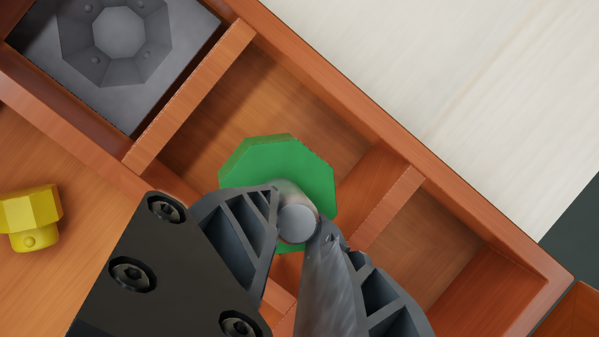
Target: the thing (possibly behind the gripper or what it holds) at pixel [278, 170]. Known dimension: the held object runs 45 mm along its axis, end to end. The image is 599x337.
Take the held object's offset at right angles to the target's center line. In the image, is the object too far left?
Yes
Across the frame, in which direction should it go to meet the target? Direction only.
right
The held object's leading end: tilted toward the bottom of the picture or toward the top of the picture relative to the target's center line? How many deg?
0°
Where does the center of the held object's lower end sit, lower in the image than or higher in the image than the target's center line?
lower
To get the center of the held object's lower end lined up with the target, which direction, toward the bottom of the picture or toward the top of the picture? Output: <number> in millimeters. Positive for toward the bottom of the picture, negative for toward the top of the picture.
-4.2
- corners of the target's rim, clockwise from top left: [258, 31], [411, 164], [297, 299], [138, 176]
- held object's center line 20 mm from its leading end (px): [281, 200]
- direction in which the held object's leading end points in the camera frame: [-0.15, -0.15, 0.98]
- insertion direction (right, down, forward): [-0.14, -0.15, 0.98]
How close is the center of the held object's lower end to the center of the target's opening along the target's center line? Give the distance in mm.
Unclear from nearly end-on: probably 0 to 17 mm. A look from the side would help.
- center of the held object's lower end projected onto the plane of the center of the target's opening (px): [270, 184]
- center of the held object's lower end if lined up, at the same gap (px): [280, 172]
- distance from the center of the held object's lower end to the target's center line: 4.8 mm
